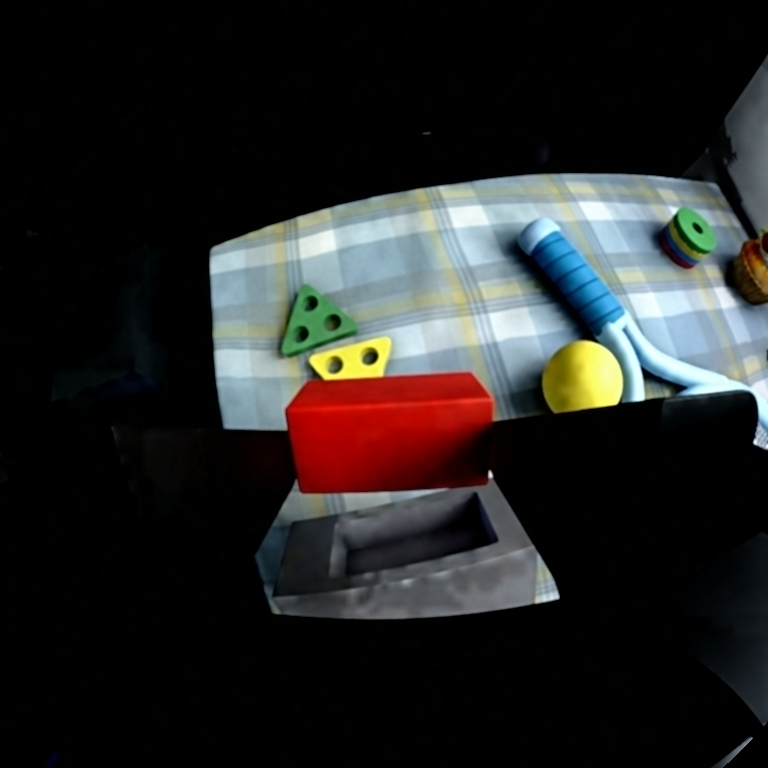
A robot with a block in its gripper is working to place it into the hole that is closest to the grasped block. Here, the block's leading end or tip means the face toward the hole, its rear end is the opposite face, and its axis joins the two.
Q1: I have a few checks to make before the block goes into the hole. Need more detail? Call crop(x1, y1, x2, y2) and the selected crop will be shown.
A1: crop(220, 350, 540, 670)
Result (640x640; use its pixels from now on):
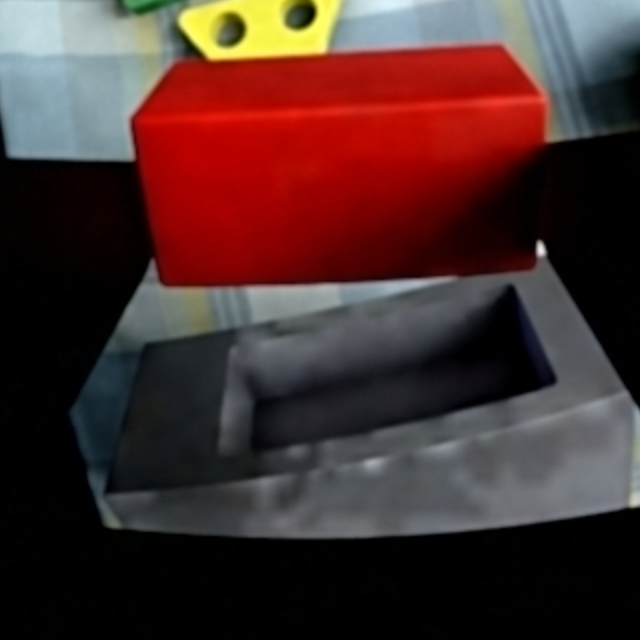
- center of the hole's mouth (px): (378, 368)
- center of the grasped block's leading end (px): (347, 239)
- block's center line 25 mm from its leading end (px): (338, 101)
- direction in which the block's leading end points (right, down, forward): [0.06, 0.95, 0.29]
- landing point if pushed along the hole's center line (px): (386, 380)
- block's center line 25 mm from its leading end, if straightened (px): (310, 106)
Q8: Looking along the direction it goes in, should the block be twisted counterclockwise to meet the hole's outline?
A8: Yes.
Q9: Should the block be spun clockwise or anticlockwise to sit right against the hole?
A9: anticlockwise
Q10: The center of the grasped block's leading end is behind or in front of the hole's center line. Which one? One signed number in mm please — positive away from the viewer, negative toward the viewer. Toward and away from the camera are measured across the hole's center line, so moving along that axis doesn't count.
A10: -4
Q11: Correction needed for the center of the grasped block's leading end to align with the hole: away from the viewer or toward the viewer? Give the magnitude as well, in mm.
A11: away, 4 mm
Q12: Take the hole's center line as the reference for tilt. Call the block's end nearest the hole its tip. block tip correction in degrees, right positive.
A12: 10
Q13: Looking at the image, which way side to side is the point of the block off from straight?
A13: Left
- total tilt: 10°
